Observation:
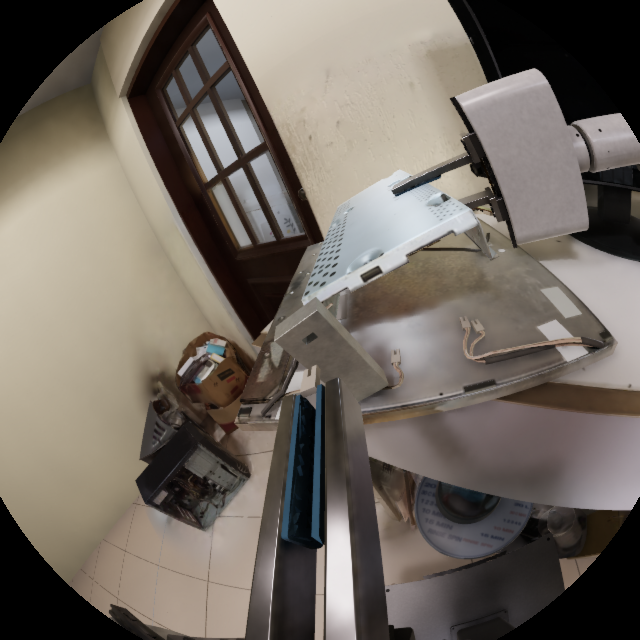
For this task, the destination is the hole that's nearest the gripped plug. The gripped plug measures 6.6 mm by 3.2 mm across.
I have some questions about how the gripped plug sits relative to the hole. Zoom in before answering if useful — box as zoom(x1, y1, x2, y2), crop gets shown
zoom(270, 290, 410, 430)
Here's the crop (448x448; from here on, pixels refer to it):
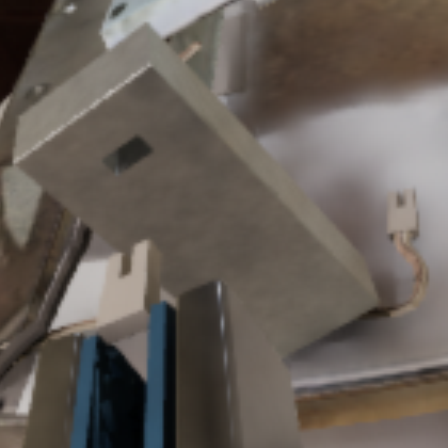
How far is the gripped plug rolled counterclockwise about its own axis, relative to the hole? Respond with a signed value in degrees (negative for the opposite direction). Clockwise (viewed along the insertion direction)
-7
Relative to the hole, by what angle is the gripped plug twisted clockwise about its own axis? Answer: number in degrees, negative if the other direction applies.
+7
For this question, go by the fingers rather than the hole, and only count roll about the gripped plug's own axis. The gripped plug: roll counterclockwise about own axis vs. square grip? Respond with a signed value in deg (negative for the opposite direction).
+3
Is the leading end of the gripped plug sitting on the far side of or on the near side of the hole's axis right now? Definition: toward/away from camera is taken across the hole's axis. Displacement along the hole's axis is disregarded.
Near side
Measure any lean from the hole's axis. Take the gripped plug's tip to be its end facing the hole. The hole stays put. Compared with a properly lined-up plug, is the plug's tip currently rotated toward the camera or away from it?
The tip is rotated 7° away from the camera.
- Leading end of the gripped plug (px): [134, 256]
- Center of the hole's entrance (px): [127, 155]
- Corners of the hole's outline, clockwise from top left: [100, 160], [137, 134], [154, 150], [117, 175]
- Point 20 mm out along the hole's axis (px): [132, 244]
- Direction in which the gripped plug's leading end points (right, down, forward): [0.05, -0.44, 0.90]
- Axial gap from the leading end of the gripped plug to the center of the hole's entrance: 28.0 mm
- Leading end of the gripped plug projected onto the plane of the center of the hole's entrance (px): [127, 127]
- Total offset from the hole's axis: 5.4 mm
